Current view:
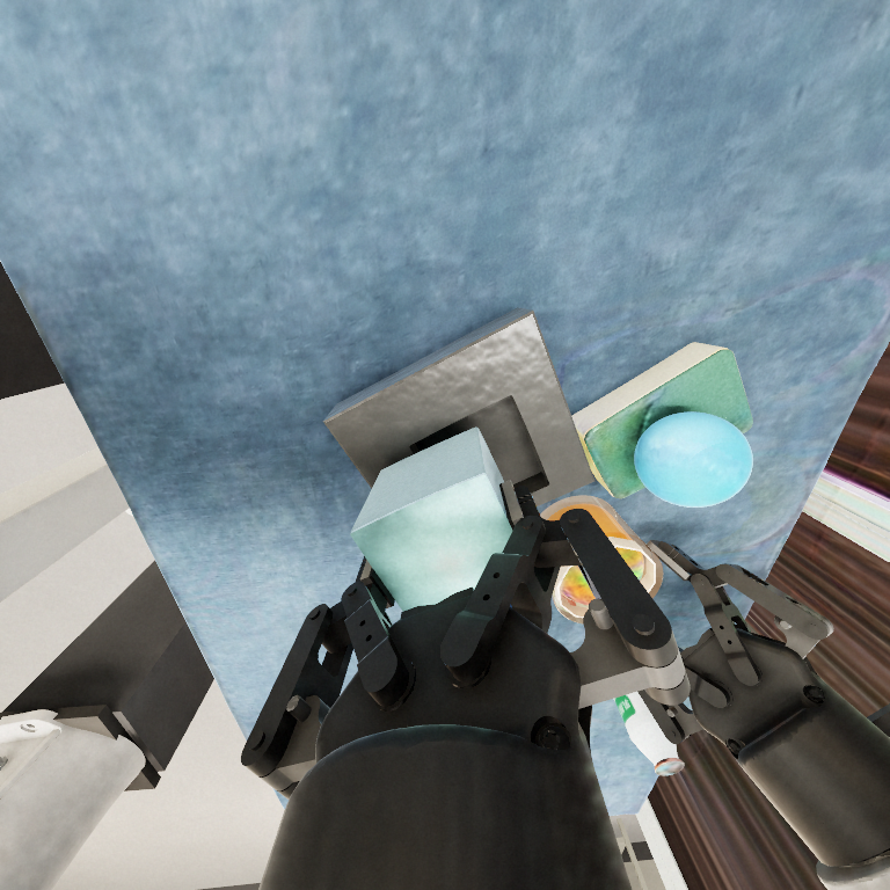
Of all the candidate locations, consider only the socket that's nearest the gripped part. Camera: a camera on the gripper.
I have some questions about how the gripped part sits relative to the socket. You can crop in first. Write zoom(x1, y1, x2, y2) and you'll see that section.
zoom(250, 330, 620, 700)
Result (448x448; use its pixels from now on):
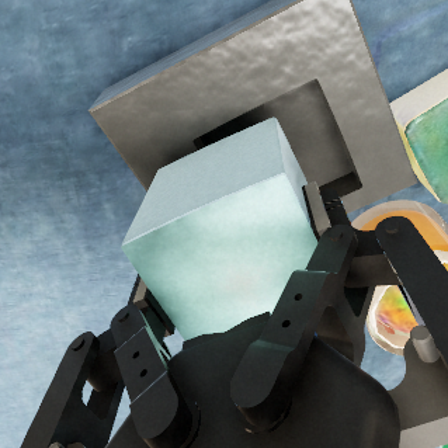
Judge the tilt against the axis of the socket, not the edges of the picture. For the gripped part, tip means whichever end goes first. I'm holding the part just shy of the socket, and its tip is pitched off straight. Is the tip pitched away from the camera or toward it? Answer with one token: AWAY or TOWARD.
AWAY
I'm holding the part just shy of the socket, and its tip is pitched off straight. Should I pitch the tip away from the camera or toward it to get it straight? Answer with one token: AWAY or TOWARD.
TOWARD
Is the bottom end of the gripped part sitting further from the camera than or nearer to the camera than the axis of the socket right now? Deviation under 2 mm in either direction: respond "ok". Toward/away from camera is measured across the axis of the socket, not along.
Further
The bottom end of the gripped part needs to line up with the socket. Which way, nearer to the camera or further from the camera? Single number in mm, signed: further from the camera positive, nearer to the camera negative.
-6.9
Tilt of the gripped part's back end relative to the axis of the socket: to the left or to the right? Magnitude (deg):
4° left
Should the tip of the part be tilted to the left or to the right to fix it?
The tip should be tilted to the left.
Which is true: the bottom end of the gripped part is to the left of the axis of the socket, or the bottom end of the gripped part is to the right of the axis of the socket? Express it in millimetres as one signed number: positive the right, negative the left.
-25.1
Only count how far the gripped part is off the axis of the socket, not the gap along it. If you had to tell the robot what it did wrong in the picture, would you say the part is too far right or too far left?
I'd say it's too far left.
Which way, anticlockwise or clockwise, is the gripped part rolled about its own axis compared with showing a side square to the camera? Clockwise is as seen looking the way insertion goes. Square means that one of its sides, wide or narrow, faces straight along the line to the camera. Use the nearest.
Anticlockwise
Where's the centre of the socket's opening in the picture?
(281, 164)
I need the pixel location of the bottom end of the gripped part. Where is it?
(243, 195)
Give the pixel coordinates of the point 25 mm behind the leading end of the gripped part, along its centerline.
(243, 220)
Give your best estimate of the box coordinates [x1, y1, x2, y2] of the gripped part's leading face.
[156, 114, 326, 264]
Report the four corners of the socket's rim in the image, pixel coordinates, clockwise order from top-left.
(190, 139), (317, 76), (364, 186), (251, 237)
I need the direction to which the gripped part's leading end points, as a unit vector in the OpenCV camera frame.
[0.03, -0.37, 0.93]
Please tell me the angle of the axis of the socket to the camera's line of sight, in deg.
30
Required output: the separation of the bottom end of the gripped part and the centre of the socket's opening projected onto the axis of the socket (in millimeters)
12.8
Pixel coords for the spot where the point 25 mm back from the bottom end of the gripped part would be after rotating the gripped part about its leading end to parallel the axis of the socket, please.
(247, 222)
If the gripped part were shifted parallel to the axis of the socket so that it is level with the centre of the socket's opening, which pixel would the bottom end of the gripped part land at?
(242, 183)
